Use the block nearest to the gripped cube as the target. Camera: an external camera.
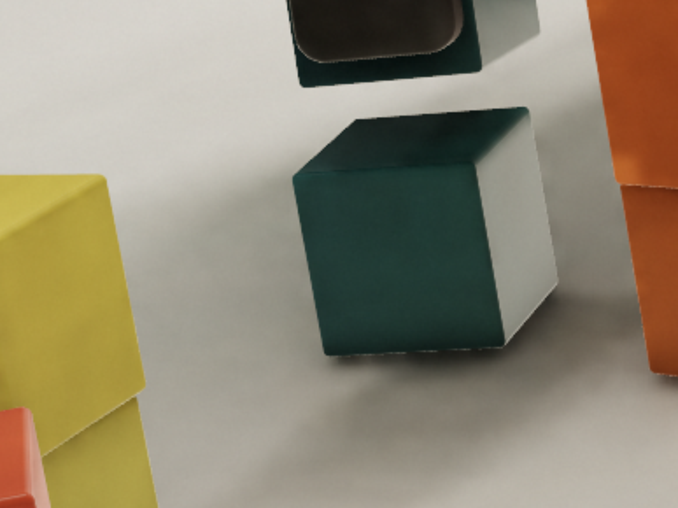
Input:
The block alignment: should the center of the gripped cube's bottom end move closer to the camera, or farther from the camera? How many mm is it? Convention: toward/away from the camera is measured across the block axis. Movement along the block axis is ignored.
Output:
Closer, 1 mm
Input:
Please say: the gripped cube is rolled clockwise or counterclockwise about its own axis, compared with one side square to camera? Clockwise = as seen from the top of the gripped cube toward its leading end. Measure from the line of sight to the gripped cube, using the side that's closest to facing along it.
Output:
Clockwise
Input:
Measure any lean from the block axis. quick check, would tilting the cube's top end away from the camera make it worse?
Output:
yes
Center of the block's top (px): (411, 139)
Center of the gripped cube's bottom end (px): (422, 62)
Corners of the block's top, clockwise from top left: (287, 175), (352, 117), (531, 104), (473, 162)
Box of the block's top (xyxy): [287, 104, 531, 175]
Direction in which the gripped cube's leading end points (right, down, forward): [0.15, 0.97, 0.16]
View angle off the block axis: 75°
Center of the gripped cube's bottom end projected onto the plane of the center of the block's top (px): (434, 133)
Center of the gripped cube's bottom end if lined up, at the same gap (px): (398, 68)
